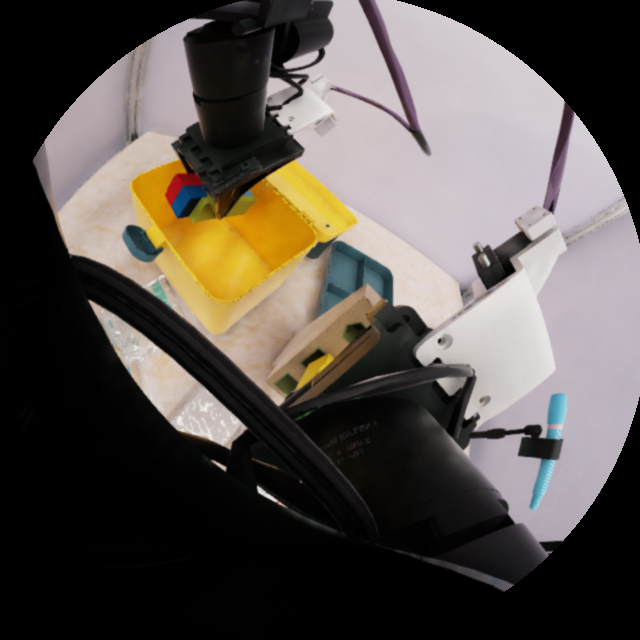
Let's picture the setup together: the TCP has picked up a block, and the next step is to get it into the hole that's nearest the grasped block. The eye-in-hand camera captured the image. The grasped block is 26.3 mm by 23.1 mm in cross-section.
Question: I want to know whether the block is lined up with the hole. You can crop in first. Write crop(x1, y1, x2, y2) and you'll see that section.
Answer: crop(270, 310, 370, 410)
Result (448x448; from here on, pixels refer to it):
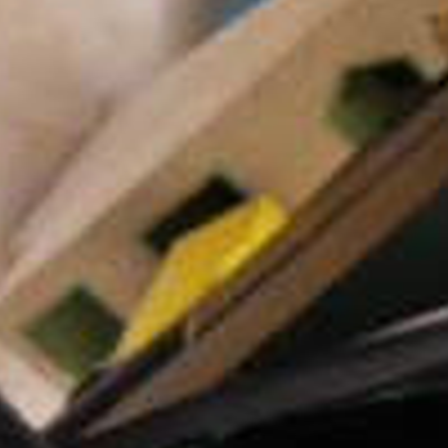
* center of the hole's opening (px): (217, 242)
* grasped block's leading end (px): (251, 255)
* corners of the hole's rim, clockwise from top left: (140, 237), (218, 173), (298, 247), (217, 305)
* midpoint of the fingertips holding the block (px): (189, 398)
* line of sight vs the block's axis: 38 degrees
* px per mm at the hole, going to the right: 4.6
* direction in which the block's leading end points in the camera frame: [0.25, -0.40, 0.88]
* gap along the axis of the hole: 0.5 mm
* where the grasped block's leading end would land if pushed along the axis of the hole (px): (251, 254)
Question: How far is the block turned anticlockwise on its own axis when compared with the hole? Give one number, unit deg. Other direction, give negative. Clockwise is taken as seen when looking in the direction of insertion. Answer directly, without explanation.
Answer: -9
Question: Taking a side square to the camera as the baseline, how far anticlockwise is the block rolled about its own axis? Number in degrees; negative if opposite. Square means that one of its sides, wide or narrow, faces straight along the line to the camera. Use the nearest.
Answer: -35
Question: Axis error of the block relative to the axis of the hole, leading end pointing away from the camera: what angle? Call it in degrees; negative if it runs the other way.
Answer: 1
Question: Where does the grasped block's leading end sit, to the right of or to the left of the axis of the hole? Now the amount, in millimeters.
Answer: right, 7.7 mm
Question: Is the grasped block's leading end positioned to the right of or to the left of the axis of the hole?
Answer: right
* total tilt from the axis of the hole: 1 degree
